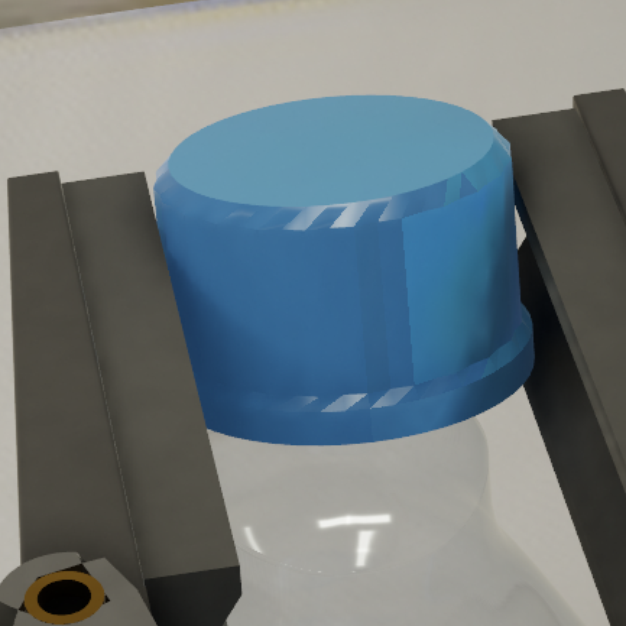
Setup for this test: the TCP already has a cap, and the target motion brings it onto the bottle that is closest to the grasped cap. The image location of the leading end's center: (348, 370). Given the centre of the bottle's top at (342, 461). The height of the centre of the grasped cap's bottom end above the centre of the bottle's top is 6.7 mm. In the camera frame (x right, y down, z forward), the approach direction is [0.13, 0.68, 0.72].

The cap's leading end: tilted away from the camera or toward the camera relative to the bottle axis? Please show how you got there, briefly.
If it were straight, the cap would be seen about 45° from end-on
It's seen about 67° from end-on
Its back end leans 67 - 45 = 22° away from the camera, so its leading end points toward the camera
Answer: toward
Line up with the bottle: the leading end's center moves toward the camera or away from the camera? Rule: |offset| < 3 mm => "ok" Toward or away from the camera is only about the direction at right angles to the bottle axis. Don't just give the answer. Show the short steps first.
Leading end at (348, 370), bottle at (342, 461)
Gap along the axis ≈ 6.7 mm
Pushed straight on, it lands at (352, 421)
Its miss has a component of 38.8 px away from the camera
Scale that way ≈ 8.03 px/mm
Offset = 38.8 / 8.03 = 4.8 mm
Answer: toward
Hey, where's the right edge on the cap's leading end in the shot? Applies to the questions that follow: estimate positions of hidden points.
(534, 353)
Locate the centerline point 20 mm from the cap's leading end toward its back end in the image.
(330, 158)
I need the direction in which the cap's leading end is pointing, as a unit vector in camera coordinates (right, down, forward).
[0.12, 0.90, 0.41]
